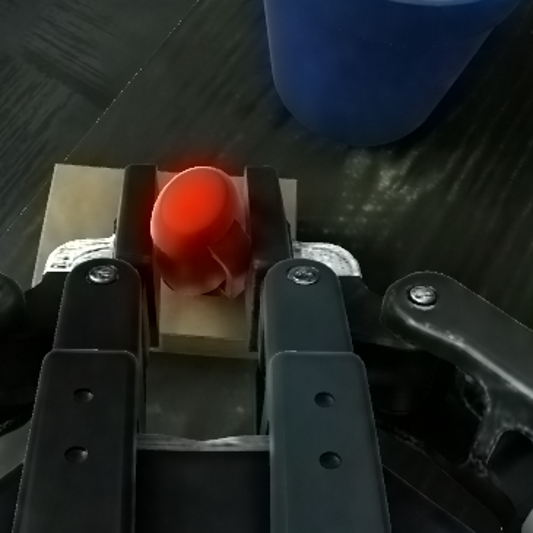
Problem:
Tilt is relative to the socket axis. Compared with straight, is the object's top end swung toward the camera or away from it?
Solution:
The top end is swung toward the camera.
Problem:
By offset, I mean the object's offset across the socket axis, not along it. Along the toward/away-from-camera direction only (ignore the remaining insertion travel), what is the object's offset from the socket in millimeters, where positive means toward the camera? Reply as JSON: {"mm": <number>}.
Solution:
{"mm": 2.0}
